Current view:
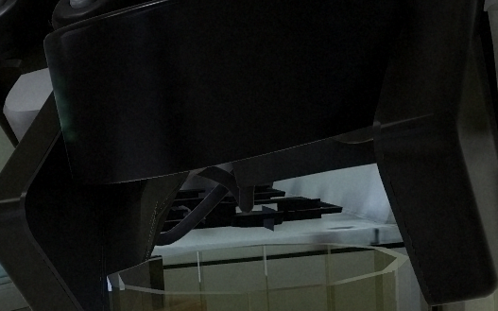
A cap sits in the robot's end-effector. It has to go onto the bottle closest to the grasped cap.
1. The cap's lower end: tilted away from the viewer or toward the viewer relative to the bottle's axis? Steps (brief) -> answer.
If it were straight, the cap would be seen about 88° from end-on
It's seen about 85° from end-on
Its back end leans 88 - 85 = 3° toward the viewer, so its lower end points away from the viewer
=> Away
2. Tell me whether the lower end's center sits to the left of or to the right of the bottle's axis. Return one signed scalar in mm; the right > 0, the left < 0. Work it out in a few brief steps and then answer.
Lower end at x=251, y=140, bottle at x=256, y=264
Gap along the axis ≈ 14.2 mm
Pushed straight on, it lands at x=258, y=264
Its miss has a component of 2.6 px to the right
Scale that way ≈ 8.69 px/mm
Offset = 2.6 / 8.69 = 0.3 mm
=> 0.3
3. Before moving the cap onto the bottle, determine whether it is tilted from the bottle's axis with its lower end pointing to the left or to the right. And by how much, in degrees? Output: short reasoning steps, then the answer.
Lower end at x=251, y=140
10 mm back along its center line: x=230, y=51
If it were straight, that would be at x=246, y=48
The difference has a component of 15.7 px to the left
At about 9.06 px/mm, that's 15.7 / 9.06 = 1.7 mm
Its back end leans asin(1.7 / 10) = 10° that way, so its lower end points to the right
=> 10 degrees right
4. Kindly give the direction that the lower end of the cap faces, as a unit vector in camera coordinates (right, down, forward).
[0.23, 0.94, 0.24]
